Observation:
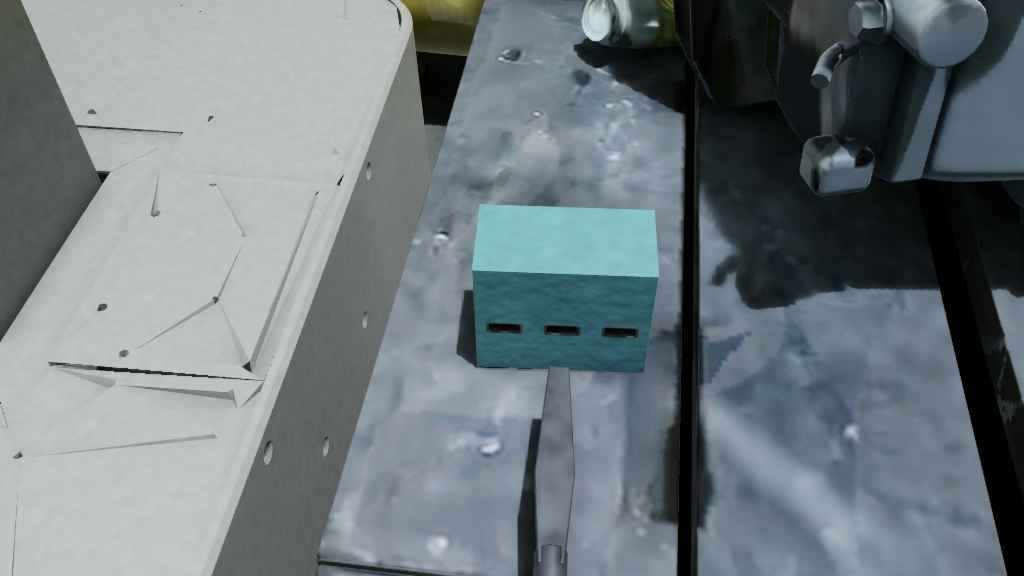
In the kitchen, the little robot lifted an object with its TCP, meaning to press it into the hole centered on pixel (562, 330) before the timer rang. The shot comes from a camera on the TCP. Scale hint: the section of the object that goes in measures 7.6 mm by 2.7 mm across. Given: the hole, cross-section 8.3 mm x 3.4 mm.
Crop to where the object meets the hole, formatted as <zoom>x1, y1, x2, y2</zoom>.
<zoom>370, 230, 630, 490</zoom>
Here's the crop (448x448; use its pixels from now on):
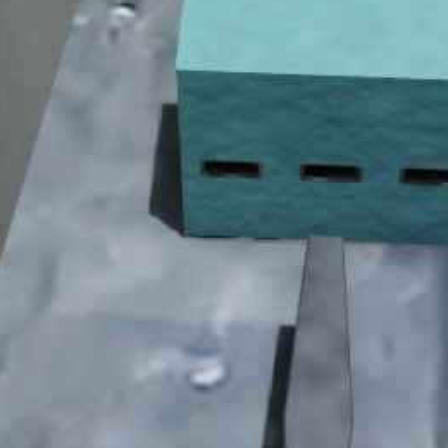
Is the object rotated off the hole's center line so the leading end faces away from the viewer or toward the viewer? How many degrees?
Toward, 1 deg
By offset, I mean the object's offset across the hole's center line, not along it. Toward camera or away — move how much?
9 mm away from the camera.
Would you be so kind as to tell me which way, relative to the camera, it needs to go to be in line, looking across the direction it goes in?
Away from the camera
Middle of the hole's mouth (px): (330, 173)
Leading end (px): (325, 237)
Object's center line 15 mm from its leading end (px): (322, 325)
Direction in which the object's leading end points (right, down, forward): [0.07, -0.74, 0.67]
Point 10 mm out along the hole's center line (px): (329, 224)
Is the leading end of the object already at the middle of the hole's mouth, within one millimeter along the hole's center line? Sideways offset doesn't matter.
No
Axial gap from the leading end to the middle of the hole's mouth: 19 mm
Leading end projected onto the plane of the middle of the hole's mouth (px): (328, 135)
